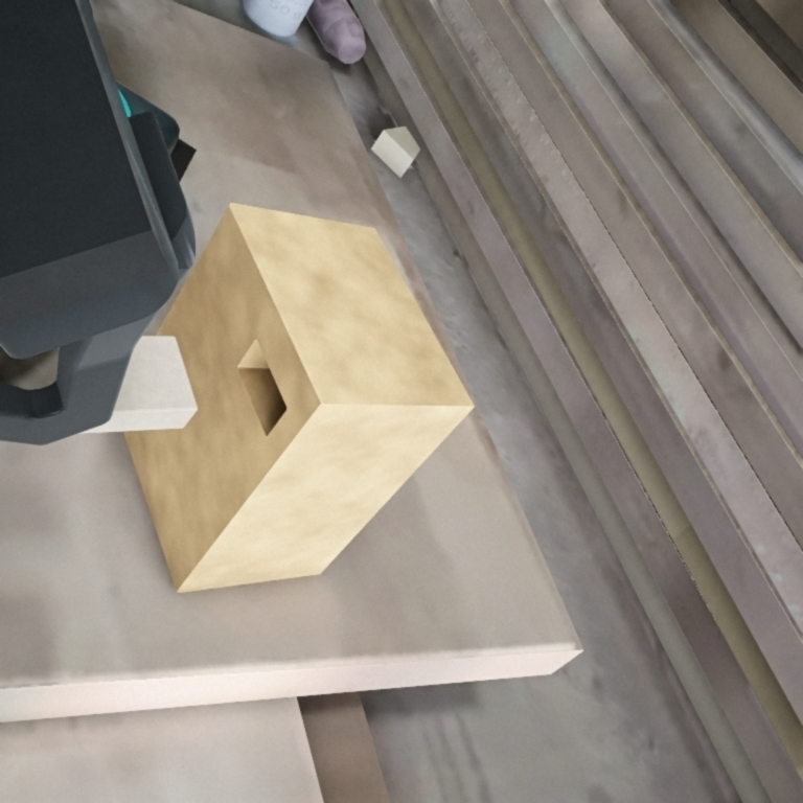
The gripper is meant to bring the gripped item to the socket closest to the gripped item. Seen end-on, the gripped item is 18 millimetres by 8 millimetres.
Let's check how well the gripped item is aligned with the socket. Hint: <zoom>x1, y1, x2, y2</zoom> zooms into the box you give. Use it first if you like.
<zoom>0, 220, 370, 590</zoom>
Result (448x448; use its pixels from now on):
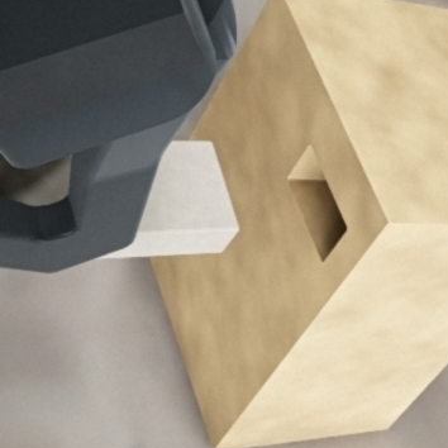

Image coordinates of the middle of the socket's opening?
(316, 202)

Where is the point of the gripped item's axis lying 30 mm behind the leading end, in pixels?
(40, 199)

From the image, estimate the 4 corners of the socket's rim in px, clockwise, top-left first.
(310, 143), (347, 229), (322, 263), (286, 178)

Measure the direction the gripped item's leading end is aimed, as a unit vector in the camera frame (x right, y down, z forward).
[0.76, -0.03, 0.65]

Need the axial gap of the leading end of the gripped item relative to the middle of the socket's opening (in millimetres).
19.7 mm

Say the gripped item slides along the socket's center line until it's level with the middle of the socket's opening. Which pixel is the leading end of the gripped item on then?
(314, 199)

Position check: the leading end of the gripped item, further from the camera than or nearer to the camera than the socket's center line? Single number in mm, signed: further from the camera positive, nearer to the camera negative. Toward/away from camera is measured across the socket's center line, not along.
0.6

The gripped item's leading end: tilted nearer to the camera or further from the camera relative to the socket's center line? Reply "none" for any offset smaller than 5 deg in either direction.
none

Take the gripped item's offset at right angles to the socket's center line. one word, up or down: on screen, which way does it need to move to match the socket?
down

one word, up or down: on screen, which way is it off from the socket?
up

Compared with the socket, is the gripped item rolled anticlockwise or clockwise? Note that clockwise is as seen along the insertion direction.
clockwise

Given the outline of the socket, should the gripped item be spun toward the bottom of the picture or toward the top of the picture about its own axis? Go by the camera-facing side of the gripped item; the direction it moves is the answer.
up

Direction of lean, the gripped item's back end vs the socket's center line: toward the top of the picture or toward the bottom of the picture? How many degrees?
down, 3 deg

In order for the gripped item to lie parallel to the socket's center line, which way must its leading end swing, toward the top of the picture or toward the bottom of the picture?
down

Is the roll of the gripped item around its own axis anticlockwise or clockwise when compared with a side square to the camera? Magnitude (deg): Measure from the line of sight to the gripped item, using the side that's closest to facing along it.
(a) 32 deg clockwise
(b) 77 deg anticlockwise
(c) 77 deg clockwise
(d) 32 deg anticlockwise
d
